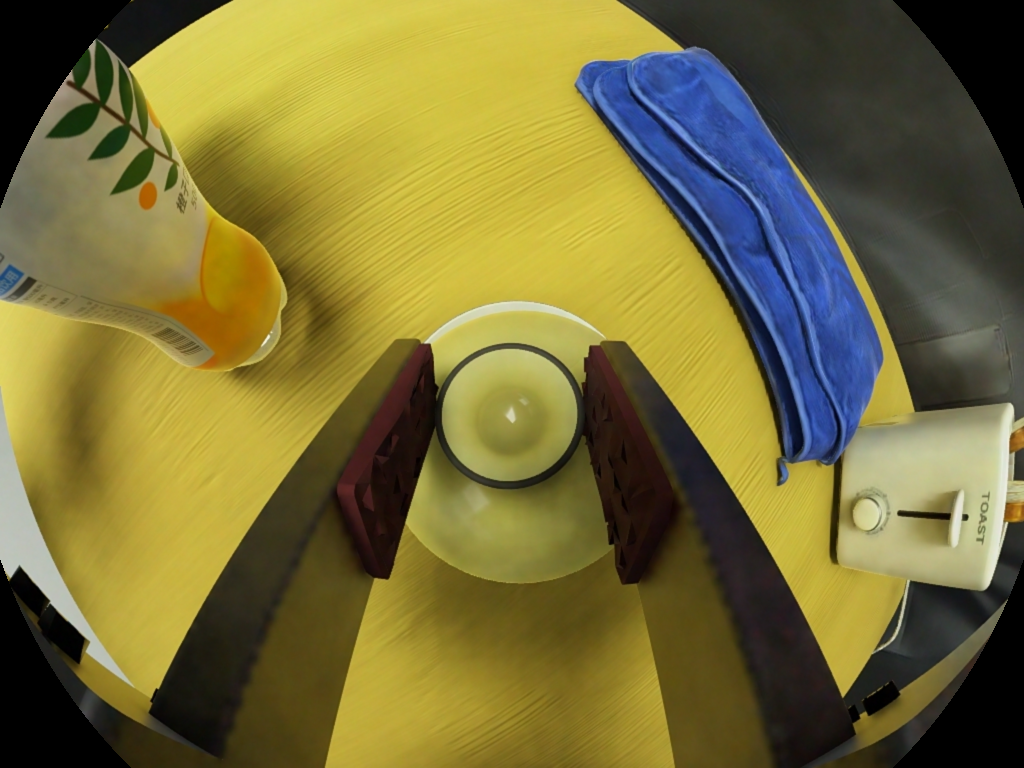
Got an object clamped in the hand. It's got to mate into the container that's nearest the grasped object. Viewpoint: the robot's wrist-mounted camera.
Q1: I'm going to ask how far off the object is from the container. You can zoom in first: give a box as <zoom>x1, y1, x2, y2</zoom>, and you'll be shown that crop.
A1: <zoom>150, 160, 720, 730</zoom>
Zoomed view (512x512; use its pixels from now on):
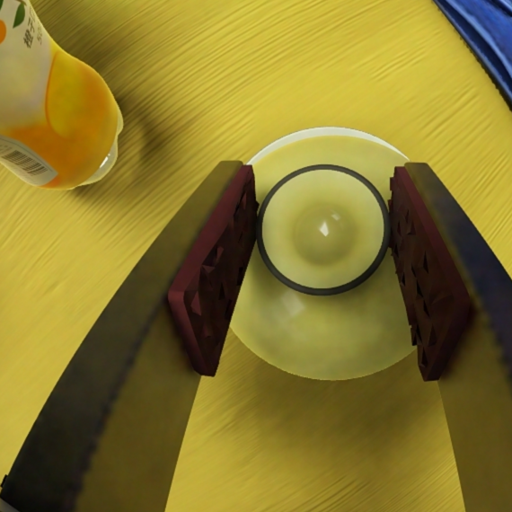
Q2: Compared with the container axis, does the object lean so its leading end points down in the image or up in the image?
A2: down
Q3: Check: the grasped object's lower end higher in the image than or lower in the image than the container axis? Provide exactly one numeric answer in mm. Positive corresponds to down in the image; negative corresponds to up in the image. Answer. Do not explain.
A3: 2.5
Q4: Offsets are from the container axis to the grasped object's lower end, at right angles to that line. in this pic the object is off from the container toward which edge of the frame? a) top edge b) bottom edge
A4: b
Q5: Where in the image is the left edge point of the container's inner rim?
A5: (219, 241)
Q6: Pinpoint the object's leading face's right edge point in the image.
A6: (455, 242)
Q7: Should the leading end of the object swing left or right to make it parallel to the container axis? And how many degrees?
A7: left, 15 deg
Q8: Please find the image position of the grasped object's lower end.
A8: (331, 251)
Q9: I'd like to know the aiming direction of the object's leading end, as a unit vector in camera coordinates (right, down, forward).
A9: [0.08, 0.31, 0.95]
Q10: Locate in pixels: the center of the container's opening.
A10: (338, 242)
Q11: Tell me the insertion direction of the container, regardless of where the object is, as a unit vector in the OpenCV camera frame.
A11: [-0.19, 0.12, 0.97]
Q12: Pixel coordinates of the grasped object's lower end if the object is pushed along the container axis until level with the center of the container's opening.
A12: (316, 249)
